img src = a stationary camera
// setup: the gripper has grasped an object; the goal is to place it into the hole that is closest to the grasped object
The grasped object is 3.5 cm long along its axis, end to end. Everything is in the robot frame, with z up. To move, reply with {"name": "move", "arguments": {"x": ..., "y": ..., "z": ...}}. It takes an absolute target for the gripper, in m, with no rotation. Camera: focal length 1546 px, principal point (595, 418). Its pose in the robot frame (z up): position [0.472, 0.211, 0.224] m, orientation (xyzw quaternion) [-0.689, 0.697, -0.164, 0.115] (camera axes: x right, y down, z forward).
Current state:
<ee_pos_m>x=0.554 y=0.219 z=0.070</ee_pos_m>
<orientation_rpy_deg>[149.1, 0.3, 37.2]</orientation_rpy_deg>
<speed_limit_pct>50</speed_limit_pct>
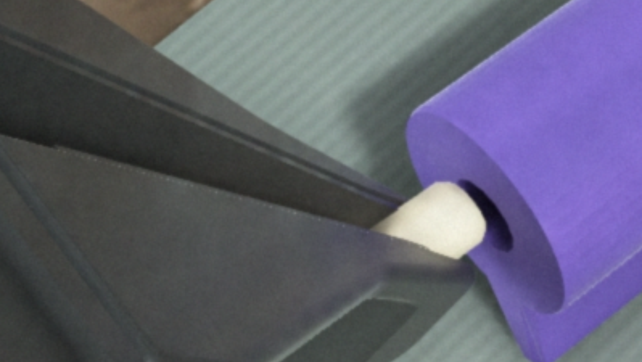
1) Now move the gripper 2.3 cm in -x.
{"name": "move", "arguments": {"x": 0.531, "y": 0.219, "z": 0.070}}
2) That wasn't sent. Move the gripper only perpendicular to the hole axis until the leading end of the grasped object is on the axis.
{"name": "move", "arguments": {"x": 0.553, "y": 0.218, "z": 0.069}}
